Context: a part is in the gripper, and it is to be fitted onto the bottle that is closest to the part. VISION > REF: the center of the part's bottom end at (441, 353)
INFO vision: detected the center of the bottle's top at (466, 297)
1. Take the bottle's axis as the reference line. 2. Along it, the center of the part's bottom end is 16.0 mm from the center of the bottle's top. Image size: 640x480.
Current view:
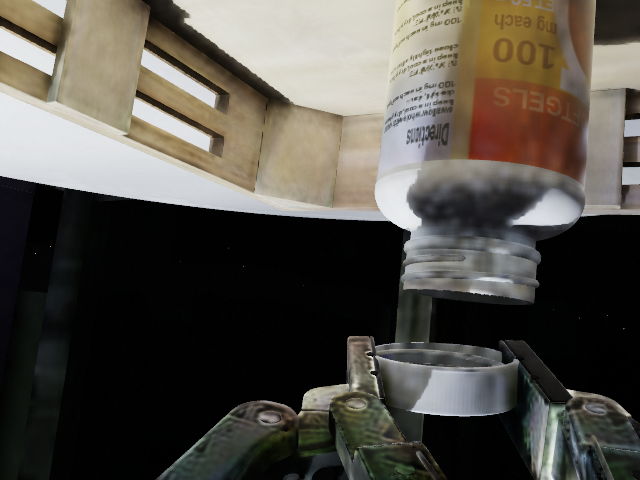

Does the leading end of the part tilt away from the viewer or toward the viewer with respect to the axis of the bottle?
Toward

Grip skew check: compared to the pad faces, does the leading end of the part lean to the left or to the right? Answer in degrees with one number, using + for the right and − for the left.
0

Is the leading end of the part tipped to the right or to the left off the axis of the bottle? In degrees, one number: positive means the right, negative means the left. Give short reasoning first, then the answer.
Leading end at (441, 353)
10 mm back along its center line: (440, 390)
If it were straight, that would be at (437, 391)
The difference has a component of 2.5 px to the right
At about 3.8 px/mm, that's 2.5 / 3.8 = 0.7 mm
Its tail end leans asin(0.7 / 10) = 4° that way, so its leading end points to the left
Answer: -4

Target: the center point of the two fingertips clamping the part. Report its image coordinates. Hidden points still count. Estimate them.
(432, 370)

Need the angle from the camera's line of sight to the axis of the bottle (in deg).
86

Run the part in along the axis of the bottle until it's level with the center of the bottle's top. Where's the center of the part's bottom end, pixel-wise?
(446, 295)
